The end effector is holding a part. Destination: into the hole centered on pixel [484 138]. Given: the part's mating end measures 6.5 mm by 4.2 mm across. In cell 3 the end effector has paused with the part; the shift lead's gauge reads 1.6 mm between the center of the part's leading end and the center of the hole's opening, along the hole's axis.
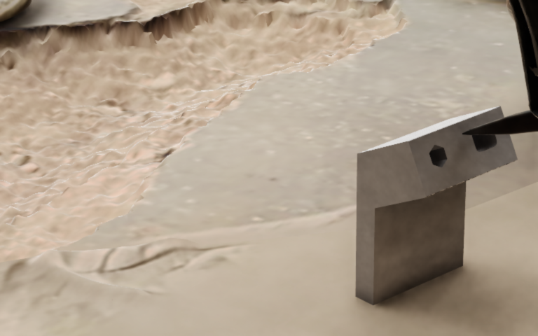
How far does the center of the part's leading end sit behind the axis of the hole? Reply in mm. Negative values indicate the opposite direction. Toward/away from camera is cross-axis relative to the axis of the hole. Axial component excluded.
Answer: -8.0
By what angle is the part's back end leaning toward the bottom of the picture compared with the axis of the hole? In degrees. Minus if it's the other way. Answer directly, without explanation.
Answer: 3
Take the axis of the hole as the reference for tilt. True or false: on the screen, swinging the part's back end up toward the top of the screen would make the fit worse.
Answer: False
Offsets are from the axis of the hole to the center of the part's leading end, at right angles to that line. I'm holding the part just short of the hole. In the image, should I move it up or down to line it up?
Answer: down
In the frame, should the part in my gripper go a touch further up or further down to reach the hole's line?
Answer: down
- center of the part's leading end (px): (467, 131)
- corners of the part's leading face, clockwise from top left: (461, 132), (473, 127), (474, 131), (462, 135)
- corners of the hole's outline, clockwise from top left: (470, 131), (491, 122), (498, 145), (477, 153)
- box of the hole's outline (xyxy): [470, 122, 498, 153]
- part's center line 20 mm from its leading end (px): (510, 124)
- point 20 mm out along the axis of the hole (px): (526, 128)
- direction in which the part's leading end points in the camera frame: [-0.59, 0.10, 0.80]
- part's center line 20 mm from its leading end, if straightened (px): (509, 121)
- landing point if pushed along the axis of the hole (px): (464, 132)
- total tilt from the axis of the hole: 3°
